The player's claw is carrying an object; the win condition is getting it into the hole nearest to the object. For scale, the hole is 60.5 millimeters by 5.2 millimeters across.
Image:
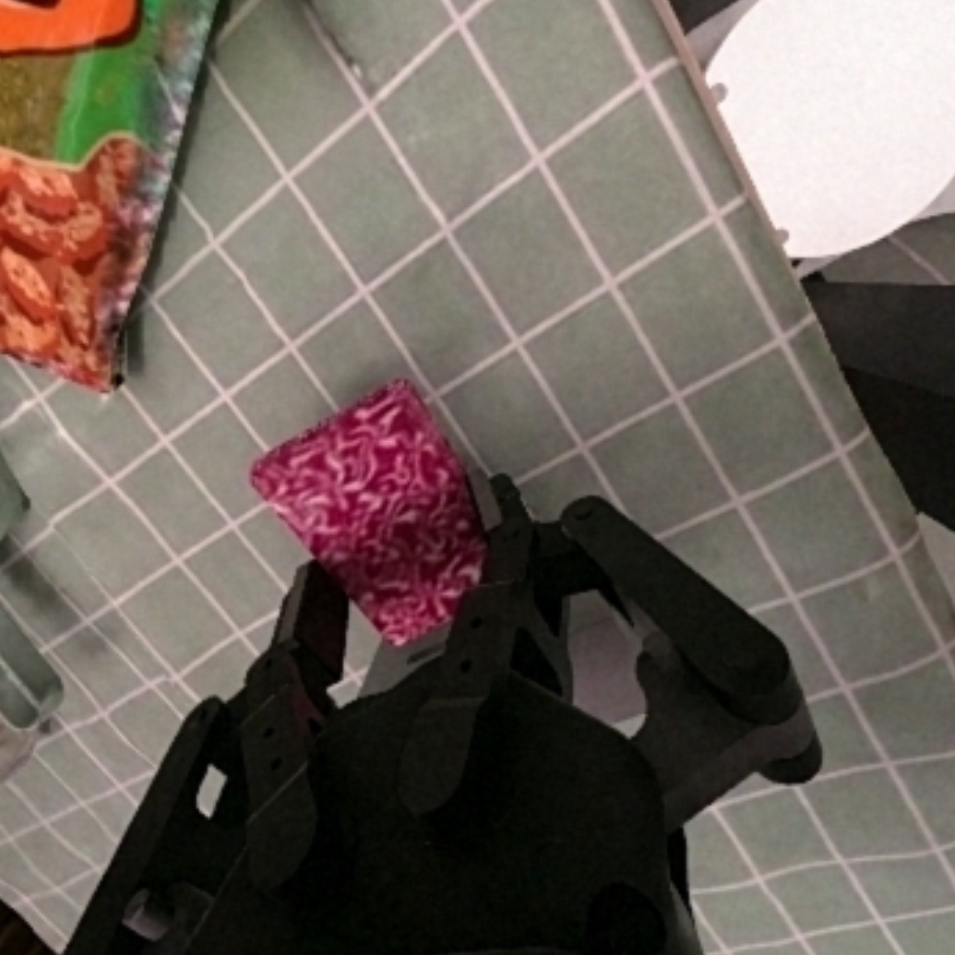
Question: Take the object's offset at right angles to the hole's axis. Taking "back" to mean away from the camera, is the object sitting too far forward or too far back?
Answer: too far back
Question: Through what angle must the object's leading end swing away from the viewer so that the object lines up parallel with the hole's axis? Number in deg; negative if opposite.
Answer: -12
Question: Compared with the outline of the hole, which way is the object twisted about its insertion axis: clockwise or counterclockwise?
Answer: It's twisted counterclockwise.
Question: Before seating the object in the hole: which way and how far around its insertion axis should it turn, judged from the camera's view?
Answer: clockwise 12°
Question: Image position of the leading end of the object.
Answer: x=459, y=610
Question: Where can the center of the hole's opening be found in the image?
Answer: x=473, y=632
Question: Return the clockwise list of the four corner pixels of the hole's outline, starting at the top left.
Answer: x=409, y=655, x=545, y=597, x=545, y=606, x=406, y=665
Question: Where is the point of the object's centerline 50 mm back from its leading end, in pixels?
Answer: x=389, y=514
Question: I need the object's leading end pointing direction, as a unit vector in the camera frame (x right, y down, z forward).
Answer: [0.48, 0.79, 0.38]
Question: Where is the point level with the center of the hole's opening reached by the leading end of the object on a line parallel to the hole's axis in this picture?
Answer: x=469, y=625
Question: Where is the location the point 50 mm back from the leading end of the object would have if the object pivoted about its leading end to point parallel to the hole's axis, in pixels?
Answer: x=385, y=504
